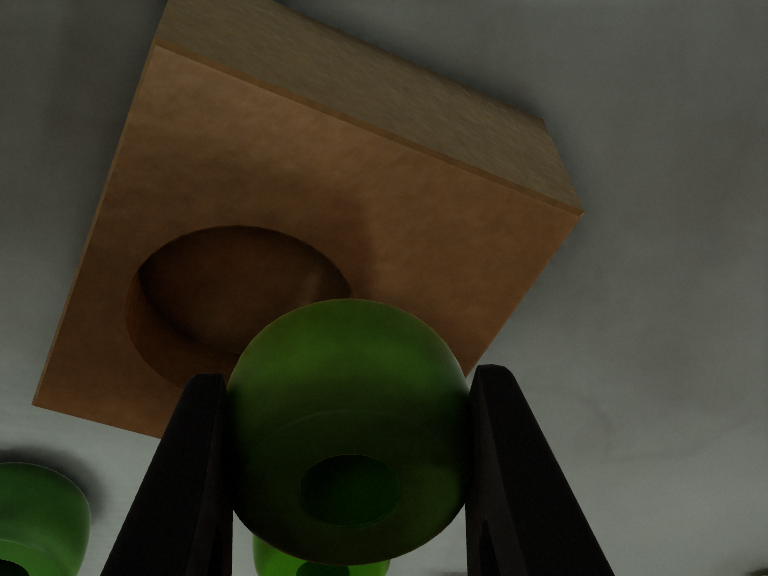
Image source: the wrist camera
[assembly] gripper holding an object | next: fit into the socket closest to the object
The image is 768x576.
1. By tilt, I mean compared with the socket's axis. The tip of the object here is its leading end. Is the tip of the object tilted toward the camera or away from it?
away
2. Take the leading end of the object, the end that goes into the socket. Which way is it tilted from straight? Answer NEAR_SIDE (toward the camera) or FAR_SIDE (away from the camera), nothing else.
FAR_SIDE
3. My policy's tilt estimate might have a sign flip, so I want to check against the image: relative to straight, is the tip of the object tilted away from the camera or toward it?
The tip is tilted away from the camera.
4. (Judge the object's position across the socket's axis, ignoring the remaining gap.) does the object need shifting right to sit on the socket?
no
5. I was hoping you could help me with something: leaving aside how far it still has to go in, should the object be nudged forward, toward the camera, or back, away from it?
back
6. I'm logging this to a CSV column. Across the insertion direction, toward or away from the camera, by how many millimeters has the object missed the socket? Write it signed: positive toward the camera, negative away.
5.3
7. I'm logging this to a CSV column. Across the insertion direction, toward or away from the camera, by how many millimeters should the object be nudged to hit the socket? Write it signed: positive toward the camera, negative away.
-5.3
